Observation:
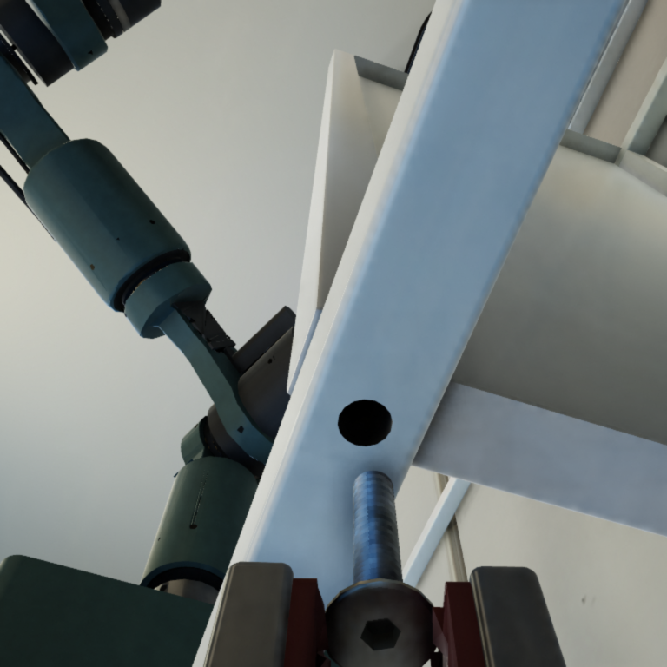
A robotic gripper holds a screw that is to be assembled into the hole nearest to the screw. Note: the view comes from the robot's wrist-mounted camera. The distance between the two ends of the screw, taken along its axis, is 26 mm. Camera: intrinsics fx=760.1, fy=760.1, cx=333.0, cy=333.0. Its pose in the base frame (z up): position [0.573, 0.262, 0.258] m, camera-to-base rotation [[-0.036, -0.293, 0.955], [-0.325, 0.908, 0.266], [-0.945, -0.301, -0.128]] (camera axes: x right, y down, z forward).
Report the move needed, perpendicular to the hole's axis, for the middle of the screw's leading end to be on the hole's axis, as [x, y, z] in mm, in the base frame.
[-0.9, -6.5, 3.3]
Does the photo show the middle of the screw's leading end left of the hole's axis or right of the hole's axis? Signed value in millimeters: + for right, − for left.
0
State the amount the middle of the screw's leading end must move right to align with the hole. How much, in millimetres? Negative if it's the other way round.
0
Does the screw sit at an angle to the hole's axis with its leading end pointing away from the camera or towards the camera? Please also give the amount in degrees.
Away, 6.6 degrees
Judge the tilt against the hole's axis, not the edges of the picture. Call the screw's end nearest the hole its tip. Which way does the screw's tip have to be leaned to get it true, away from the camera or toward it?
Toward
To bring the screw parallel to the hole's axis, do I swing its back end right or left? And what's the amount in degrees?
Right, 0.5 degrees
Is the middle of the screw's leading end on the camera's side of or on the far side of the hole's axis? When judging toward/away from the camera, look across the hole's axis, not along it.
Far side
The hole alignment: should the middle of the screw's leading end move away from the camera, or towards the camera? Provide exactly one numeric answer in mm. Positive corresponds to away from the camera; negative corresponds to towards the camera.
-7
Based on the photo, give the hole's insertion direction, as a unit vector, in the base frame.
[0.99, -0.13, 0.00]
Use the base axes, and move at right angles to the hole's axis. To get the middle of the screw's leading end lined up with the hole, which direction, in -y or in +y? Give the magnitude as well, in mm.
-y, 6 mm
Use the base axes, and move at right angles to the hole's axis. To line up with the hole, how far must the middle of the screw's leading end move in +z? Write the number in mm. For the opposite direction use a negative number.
3
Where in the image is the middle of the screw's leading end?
(372, 486)
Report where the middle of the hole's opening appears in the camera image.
(365, 422)
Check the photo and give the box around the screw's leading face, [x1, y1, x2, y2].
[352, 468, 392, 503]
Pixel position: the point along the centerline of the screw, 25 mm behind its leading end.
(380, 628)
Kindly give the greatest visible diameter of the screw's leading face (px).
40 px
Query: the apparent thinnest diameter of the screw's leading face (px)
35 px
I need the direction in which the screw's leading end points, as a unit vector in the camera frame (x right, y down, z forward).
[0.02, -0.31, 0.95]
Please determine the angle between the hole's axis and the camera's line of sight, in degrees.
31.1 degrees
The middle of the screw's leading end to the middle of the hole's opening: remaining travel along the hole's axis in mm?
2 mm
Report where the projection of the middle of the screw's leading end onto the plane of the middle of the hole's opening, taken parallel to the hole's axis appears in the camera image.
(372, 474)
